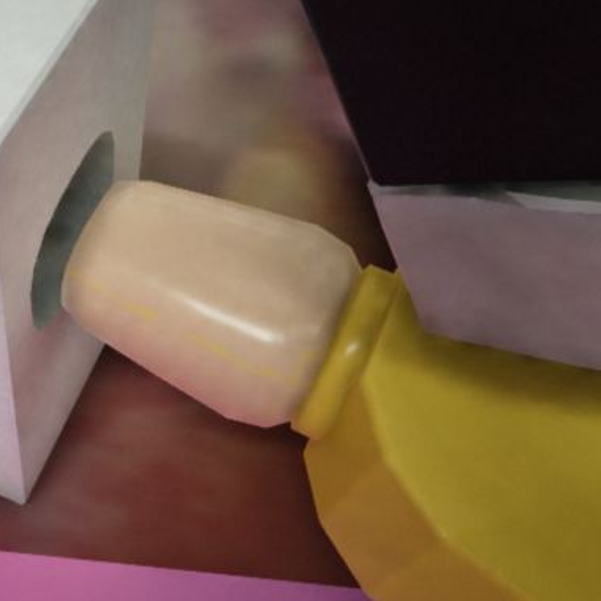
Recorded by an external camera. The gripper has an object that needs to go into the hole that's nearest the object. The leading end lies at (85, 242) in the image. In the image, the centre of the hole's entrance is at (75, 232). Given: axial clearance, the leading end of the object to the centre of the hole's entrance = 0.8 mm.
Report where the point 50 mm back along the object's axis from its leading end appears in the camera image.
(438, 394)
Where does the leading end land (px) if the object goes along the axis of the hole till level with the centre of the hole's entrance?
(80, 240)
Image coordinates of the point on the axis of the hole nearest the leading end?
(80, 234)
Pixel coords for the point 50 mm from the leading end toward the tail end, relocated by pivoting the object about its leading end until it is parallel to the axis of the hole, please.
(450, 368)
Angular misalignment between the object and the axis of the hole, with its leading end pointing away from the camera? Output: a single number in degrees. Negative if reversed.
0
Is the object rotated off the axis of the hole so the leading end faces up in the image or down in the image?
Up
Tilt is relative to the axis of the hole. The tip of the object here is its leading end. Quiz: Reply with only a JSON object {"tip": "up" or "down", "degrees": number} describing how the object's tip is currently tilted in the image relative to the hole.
{"tip": "up", "degrees": 4}
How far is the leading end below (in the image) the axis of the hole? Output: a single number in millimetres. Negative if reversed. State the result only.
1
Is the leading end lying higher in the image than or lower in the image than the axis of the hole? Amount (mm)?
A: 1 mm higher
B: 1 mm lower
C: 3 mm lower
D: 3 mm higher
B
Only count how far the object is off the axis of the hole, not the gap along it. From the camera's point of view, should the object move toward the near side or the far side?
Toward the near side.
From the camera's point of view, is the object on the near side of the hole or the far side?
The far side.
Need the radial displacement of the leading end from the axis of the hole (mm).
5 mm
